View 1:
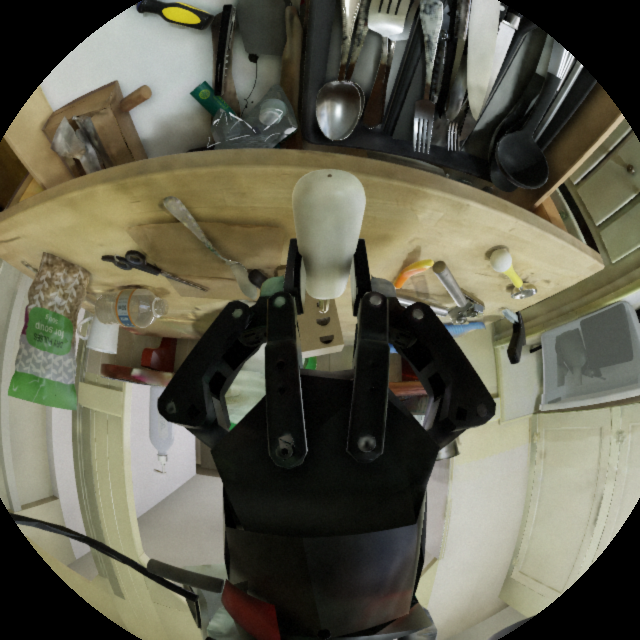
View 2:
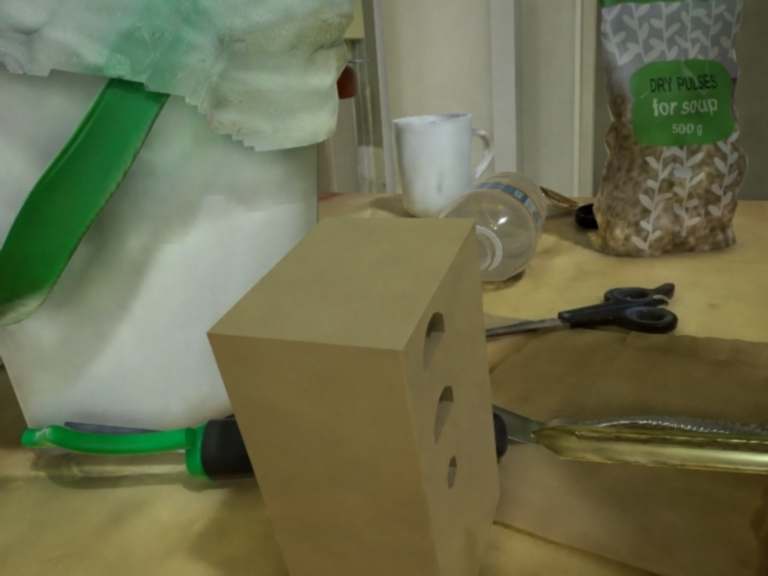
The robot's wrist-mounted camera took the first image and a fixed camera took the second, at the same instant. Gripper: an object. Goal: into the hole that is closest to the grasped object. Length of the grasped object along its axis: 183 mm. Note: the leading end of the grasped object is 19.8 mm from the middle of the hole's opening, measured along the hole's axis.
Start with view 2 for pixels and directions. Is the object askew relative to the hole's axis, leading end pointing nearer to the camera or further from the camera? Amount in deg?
Further, 2 deg
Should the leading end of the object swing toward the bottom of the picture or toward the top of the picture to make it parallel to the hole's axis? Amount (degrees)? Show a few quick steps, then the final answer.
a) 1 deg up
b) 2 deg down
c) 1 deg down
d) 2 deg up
Leading end at (531, 434)
30 mm back along its center line: (683, 449)
If it were straight, that would be at (683, 454)
The difference has a component of 5.0 px toward the top of the picture
At about 5.14 px/mm, that's 5.0 / 5.14 = 1.0 mm
Its back end leans asin(1.0 / 30) = 2° that way, so its leading end points toward the bottom of the picture
Answer: d
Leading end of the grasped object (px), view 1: (324, 313)
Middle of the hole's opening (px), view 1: (323, 321)
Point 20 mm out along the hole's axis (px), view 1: (323, 316)
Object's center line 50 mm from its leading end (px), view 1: (325, 296)
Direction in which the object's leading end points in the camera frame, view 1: [0.00, 0.24, 0.97]
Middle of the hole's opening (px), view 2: (443, 408)
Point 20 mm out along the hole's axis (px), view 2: (532, 419)
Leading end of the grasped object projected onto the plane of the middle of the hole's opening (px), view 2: (443, 422)
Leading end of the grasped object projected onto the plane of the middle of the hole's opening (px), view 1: (324, 318)
